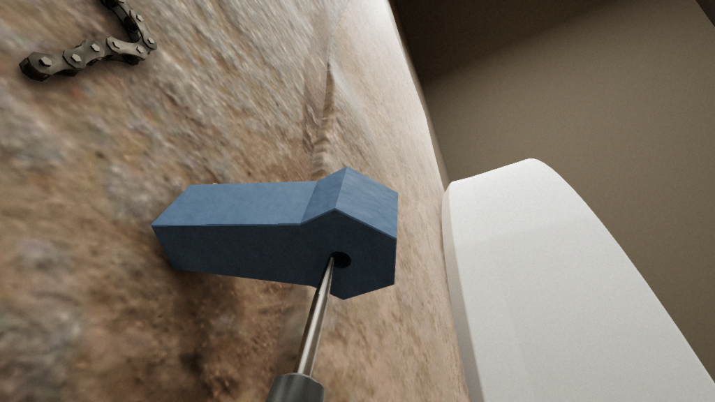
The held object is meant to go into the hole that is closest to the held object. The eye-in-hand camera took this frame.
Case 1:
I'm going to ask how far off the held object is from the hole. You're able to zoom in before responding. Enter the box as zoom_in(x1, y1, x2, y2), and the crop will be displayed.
zoom_in(300, 220, 400, 320)
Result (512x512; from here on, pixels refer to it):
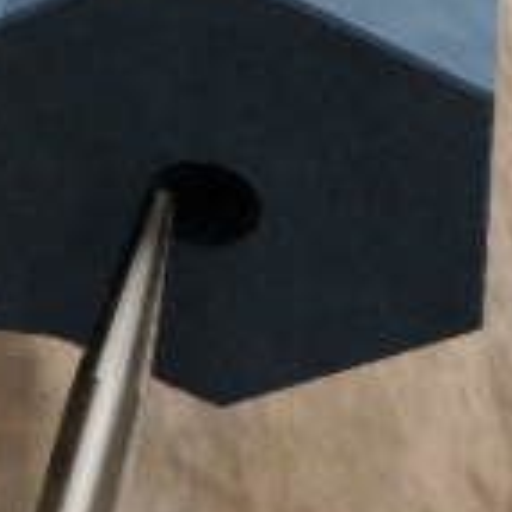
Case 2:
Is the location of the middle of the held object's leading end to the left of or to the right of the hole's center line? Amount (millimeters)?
4 mm left
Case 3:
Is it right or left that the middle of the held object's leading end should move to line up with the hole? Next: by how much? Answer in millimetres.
4 mm right
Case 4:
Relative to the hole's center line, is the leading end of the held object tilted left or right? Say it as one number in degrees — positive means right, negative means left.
0.0
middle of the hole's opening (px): (201, 205)
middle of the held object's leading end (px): (159, 197)
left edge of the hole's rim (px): (142, 191)
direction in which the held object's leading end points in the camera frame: [0.12, -0.60, 0.79]
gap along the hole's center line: 1 mm
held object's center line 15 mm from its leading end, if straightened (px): (123, 337)
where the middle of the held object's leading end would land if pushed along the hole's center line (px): (160, 192)
